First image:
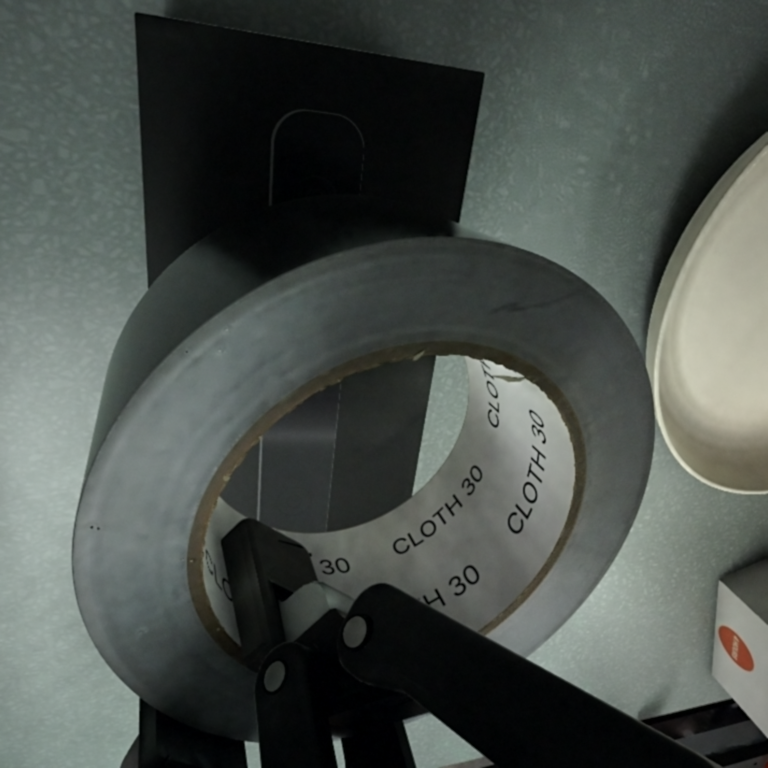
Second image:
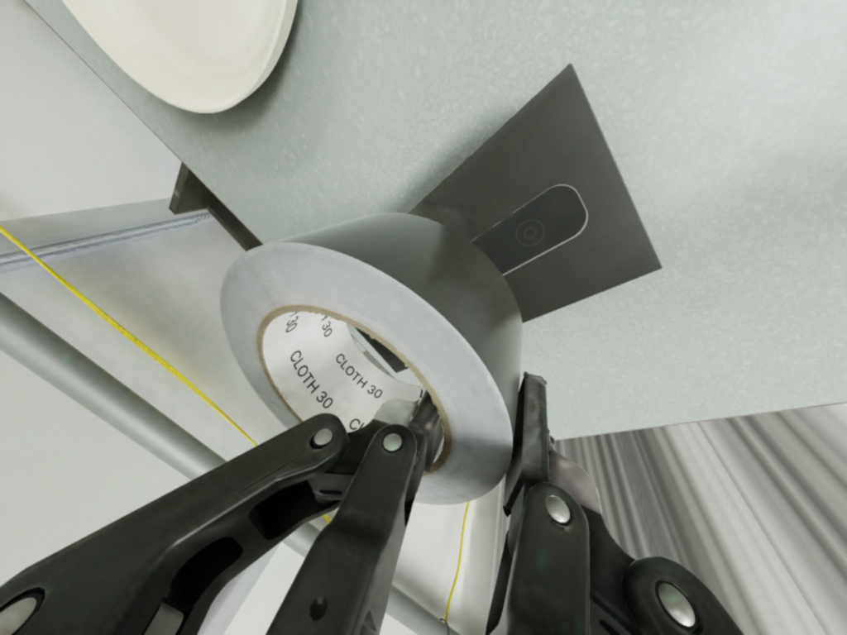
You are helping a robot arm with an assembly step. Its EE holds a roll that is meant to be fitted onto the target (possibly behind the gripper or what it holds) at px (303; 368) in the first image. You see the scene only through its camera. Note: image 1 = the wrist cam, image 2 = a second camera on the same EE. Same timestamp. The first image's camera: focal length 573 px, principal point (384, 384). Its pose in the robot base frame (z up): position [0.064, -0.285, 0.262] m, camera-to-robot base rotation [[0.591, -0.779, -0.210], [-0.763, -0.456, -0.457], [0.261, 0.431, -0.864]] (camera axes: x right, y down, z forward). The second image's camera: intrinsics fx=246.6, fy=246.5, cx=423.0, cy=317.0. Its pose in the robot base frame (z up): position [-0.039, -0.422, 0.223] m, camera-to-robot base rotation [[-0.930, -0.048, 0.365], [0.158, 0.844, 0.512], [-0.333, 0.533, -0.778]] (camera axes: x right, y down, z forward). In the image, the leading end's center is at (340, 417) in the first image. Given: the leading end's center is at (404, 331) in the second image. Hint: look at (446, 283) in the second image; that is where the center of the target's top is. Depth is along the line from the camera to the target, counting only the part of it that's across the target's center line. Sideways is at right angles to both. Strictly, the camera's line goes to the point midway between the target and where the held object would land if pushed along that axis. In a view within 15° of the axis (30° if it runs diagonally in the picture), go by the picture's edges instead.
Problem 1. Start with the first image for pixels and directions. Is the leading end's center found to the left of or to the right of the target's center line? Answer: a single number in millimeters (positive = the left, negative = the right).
-5.5

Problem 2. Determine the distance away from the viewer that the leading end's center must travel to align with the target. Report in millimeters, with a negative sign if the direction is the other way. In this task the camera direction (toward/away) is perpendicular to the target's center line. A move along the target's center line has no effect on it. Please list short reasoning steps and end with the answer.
The first image: leading end at (340, 417), target at (303, 368)
The second image: leading end at (404, 331), target at (446, 283)
Let g be the gap along the axis, d the offset away from the first image's camera, and s the offset to the right in the first image
s ≈ 5.5 mm
In the first image it looks 15.9 mm out along the axis: 0.43 g + 0.9 d - 0.03 s = 15.9
In the second image it looks 32.4 mm out along the axis: 0.49 g - 0.87 d - 0.04 s = 32.4
Solving: g = 53.2 mm, d = -7.6 mm
Final answer: 7.6

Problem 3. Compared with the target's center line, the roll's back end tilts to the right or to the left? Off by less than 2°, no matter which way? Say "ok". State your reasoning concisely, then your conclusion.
Leading end at (340, 417)
50 mm back along its center line: (407, 537)
If it were straight, that would be at (390, 541)
The difference has a component of 17.2 px to the right
At about 5.12 px/mm, that's 17.2 / 5.12 = 3.4 mm
Its back end leans asin(3.4 / 50) = 4° that way, so its leading end points to the left
Final answer: right

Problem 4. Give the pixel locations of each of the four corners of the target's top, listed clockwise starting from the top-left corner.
(132, 9), (487, 70), (400, 571), (161, 596)

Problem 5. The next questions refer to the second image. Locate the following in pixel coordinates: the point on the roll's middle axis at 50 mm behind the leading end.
(344, 403)

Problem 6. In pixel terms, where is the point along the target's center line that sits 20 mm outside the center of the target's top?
(438, 297)

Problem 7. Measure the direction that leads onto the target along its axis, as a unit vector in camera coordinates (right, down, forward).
[0.33, -0.53, 0.78]

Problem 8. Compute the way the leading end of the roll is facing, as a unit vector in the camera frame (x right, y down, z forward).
[0.38, -0.49, 0.79]

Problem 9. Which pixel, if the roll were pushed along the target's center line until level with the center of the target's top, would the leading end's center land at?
(434, 286)

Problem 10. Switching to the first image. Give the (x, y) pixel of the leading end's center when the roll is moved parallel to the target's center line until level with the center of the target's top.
(311, 344)

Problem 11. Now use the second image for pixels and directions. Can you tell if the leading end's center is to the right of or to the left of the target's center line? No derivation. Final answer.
left

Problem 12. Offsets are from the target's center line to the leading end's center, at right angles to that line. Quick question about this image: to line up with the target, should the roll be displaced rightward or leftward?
It should be displaced rightward.
